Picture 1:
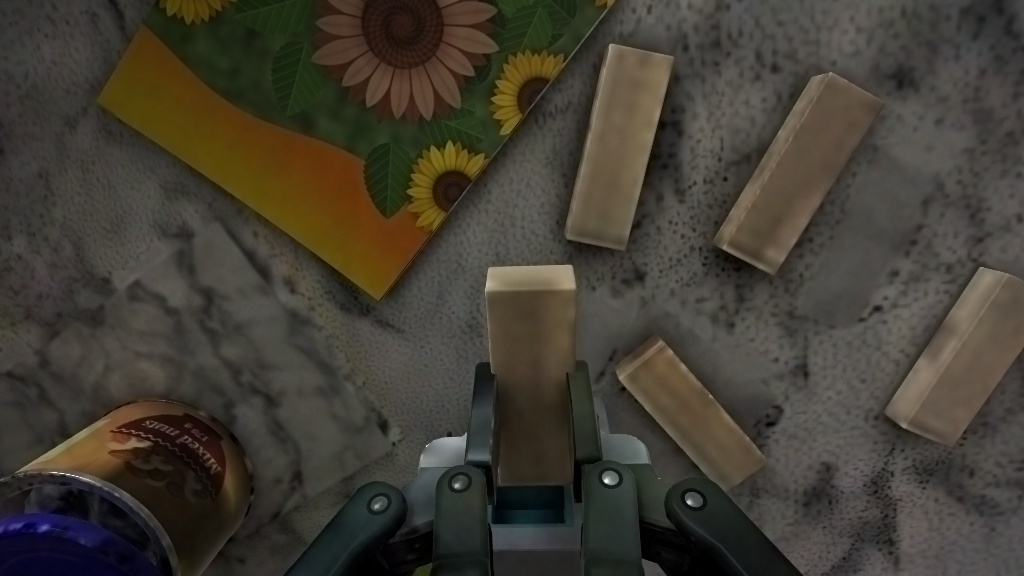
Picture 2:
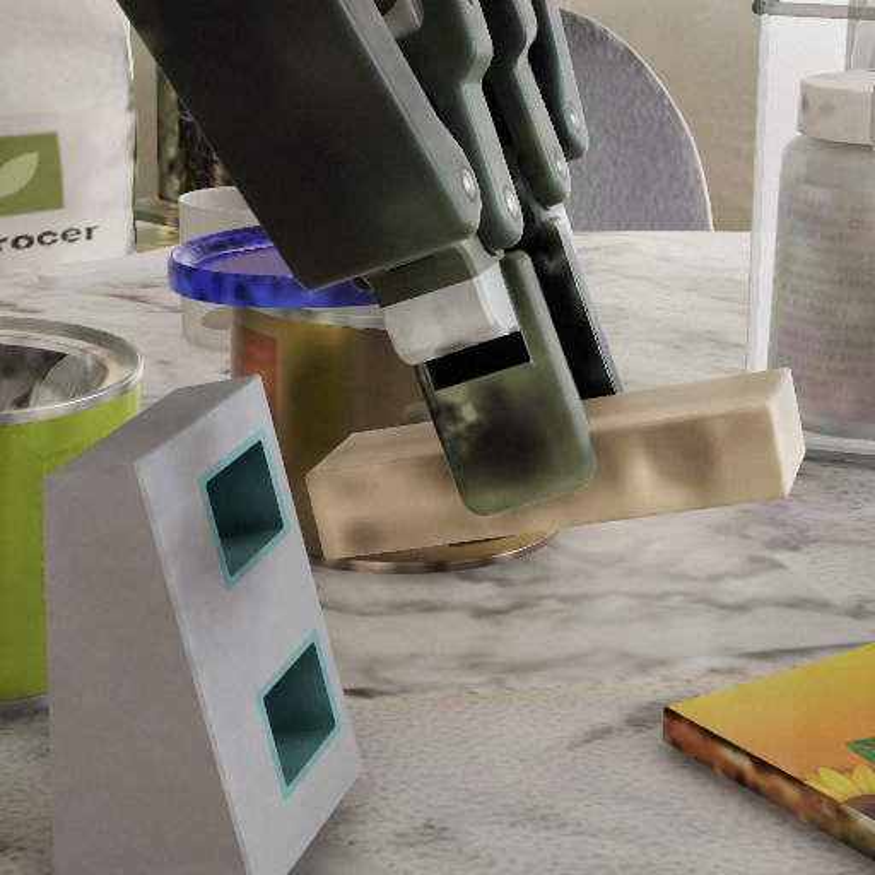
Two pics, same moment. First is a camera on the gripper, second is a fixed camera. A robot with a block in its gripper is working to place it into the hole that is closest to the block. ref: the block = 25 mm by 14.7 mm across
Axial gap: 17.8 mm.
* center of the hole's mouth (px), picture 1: (528, 504)
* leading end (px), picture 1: (536, 469)
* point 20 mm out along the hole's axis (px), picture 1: (527, 465)
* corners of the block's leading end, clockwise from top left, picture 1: (500, 454), (570, 453), (573, 486), (499, 487)
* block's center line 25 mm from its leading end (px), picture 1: (534, 414)
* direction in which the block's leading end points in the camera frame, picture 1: [0.04, 0.88, 0.47]
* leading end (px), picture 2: (337, 495)
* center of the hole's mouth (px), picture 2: (246, 506)
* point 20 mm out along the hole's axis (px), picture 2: (355, 488)
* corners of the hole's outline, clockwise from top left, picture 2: (204, 483), (260, 438), (284, 527), (230, 578)
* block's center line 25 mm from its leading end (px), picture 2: (480, 474)
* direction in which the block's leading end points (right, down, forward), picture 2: [-0.94, 0.14, 0.31]
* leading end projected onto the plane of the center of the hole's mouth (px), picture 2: (239, 511)
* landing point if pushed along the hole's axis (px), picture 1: (536, 504)
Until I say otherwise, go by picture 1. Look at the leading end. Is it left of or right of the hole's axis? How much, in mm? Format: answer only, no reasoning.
right, 3.0 mm
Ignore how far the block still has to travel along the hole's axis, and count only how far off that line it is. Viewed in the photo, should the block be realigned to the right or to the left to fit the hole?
Left
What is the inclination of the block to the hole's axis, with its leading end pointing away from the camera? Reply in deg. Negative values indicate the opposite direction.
-1
